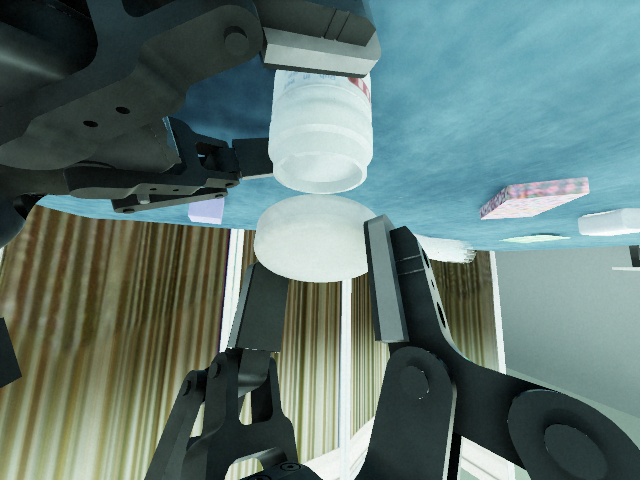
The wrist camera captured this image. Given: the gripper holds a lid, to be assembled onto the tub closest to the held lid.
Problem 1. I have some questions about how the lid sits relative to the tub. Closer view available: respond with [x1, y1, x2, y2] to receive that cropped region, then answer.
[240, 90, 450, 300]
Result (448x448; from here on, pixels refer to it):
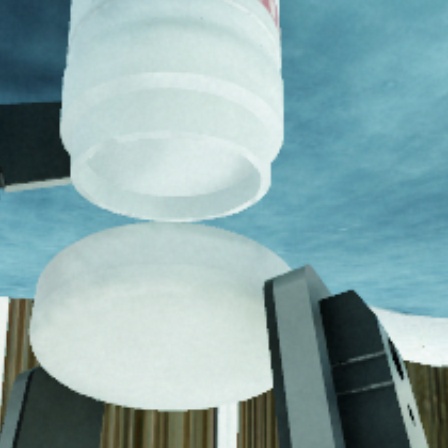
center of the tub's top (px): (170, 186)
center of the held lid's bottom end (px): (168, 313)
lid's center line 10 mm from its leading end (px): (167, 354)
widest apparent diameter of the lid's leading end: 265 px
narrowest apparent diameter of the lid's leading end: 149 px
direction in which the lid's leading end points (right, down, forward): [0.02, -0.84, 0.54]
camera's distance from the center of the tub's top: 10.3 cm
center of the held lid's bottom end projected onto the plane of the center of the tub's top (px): (172, 186)
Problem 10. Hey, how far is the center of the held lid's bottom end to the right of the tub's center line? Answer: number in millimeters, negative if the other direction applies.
0.5
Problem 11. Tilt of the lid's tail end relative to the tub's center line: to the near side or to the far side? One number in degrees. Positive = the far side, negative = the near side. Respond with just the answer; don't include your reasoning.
-25
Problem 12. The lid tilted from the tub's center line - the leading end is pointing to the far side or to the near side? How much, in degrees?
25 degrees to the far side
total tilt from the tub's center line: 25 degrees
